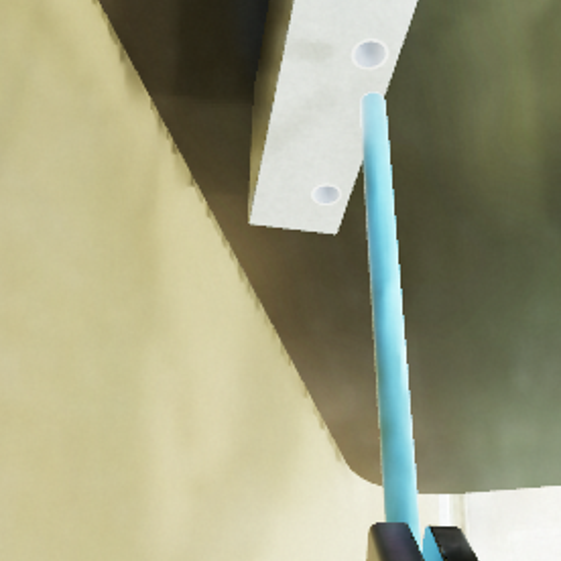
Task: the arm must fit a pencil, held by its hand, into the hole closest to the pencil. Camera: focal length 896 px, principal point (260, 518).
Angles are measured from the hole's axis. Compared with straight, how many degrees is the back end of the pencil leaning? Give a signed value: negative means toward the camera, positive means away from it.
-7°
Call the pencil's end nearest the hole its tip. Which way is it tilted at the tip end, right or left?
left
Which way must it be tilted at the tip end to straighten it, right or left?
right
